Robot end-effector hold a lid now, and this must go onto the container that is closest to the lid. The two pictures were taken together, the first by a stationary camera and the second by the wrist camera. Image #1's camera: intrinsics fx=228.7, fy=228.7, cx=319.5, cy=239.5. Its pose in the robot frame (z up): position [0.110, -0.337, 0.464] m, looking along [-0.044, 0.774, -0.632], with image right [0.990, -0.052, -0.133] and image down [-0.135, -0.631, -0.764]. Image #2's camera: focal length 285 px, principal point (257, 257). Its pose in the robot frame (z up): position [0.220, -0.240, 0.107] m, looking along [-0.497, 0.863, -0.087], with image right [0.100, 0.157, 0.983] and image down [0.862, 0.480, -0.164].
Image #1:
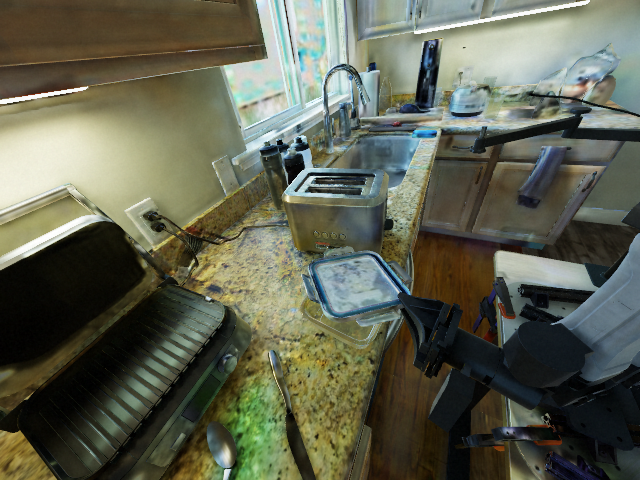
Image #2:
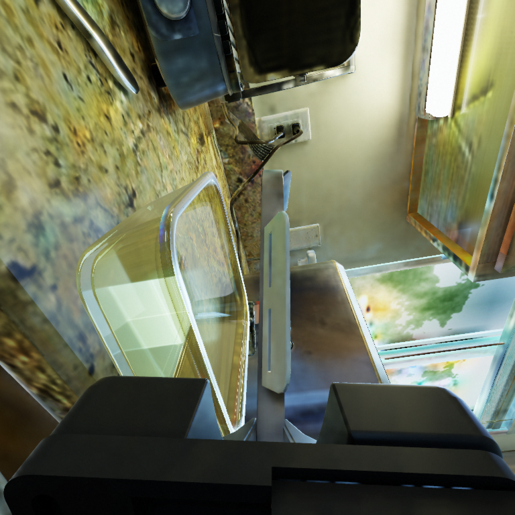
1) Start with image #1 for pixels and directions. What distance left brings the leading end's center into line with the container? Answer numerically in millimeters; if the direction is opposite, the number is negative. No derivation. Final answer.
18
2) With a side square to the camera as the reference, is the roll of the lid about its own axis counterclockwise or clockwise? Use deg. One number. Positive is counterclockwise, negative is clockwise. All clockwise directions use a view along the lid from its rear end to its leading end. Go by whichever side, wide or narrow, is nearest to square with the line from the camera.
27
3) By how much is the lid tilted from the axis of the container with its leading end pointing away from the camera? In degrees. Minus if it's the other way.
-8
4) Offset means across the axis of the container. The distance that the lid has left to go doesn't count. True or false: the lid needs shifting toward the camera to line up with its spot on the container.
True
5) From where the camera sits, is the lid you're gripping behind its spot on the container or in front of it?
Behind
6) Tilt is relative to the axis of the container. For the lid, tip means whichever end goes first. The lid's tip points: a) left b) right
a
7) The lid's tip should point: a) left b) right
b
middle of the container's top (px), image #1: (347, 297)
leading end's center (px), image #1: (355, 282)
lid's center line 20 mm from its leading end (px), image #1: (356, 275)
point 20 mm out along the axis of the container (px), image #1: (347, 291)
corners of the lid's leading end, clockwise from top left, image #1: (305, 264), (373, 252), (416, 305), (328, 326)
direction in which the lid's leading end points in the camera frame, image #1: [0.01, 0.84, 0.54]
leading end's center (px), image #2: (263, 315)
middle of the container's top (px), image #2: (226, 288)
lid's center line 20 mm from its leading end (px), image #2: (289, 316)
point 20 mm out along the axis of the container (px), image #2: (252, 284)
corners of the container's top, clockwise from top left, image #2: (215, 165), (250, 308), (242, 467), (155, 227)
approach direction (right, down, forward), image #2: [-0.98, 0.16, 0.09]
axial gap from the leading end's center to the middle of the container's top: 24 mm
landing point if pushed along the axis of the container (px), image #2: (233, 320)
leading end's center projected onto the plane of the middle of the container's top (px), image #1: (355, 289)
